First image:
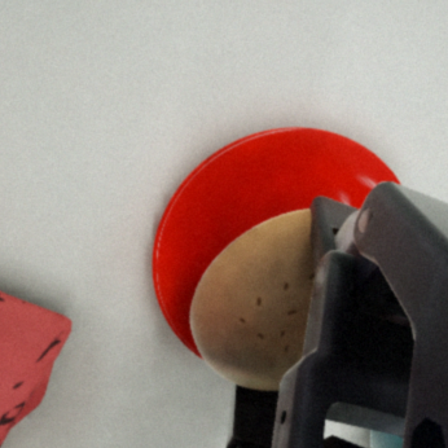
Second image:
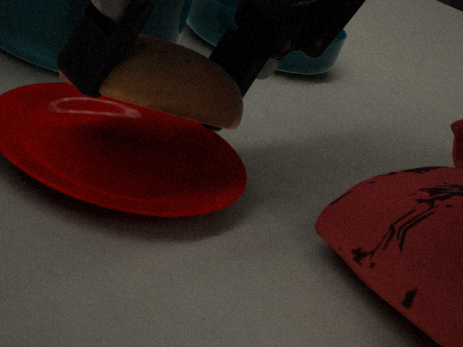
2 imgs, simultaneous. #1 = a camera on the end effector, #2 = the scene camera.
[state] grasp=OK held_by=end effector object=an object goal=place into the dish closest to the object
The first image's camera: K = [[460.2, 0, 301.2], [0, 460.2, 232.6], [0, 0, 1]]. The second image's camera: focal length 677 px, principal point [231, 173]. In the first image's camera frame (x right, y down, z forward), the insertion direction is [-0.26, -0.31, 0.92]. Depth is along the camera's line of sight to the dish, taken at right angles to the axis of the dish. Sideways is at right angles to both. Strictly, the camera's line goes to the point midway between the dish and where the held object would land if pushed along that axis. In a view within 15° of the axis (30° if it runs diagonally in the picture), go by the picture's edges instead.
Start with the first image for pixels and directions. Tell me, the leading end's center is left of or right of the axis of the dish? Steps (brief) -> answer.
Leading end at [290, 290], dish at [290, 266]
Gap along the axis ≈ 16.4 mm
Pushed straight in, it lands at [280, 271]
Its miss has a component of 10.8 px left
Scale that way ≈ 2.72 px/mm
Offset = 10.8 / 2.72 = 4.0 mm
=> Left
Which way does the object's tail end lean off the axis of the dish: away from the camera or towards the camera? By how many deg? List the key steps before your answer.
Leading end at [290, 290]
10 mm back along its center line: [301, 310]
If it were straight, that would be at [298, 303]
The difference has a component of 9.1 px away from the camera
At about 2.71 px/mm, that's 9.1 / 2.71 = 3.4 mm
Its tail end leans asin(3.4 / 10) = 20° that way, so its leading end points towards the camera
=> 20° away
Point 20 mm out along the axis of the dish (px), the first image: [304, 289]
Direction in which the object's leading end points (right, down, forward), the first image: [-0.37, -0.57, 0.73]
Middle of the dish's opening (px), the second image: [127, 141]
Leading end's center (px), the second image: [148, 106]
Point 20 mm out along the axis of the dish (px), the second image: [140, 94]
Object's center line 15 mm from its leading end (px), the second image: [159, 67]
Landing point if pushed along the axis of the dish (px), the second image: [137, 144]
